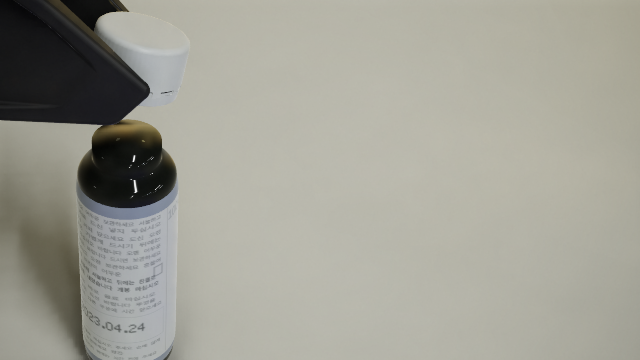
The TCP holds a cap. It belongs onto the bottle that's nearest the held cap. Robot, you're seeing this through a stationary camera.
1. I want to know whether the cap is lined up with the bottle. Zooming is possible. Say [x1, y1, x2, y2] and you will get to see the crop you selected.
[0, 0, 220, 220]
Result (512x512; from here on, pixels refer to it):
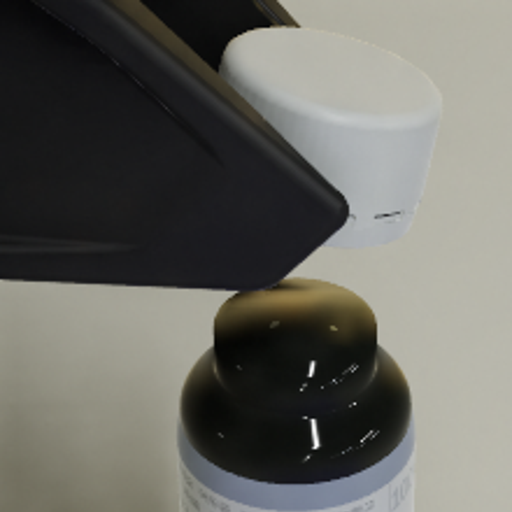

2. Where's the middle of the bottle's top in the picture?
[295, 325]

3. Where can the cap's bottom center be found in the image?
[305, 197]

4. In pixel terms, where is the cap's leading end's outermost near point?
[311, 245]

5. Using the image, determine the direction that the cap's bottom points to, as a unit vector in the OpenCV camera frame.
[-0.29, 0.85, 0.43]

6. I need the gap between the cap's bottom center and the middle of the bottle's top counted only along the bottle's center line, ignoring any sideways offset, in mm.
13.2 mm

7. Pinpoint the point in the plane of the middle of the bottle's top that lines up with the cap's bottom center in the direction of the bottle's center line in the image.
[306, 306]

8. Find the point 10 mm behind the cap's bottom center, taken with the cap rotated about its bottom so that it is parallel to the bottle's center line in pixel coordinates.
[304, 110]

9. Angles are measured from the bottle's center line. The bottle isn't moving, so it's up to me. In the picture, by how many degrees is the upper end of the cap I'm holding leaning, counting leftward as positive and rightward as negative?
-13°

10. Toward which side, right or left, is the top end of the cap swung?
right

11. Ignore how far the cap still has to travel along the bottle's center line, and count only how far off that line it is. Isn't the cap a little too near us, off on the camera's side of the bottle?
No

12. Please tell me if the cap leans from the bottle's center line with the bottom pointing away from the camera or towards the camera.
towards

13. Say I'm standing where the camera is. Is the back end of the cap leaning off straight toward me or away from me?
Away
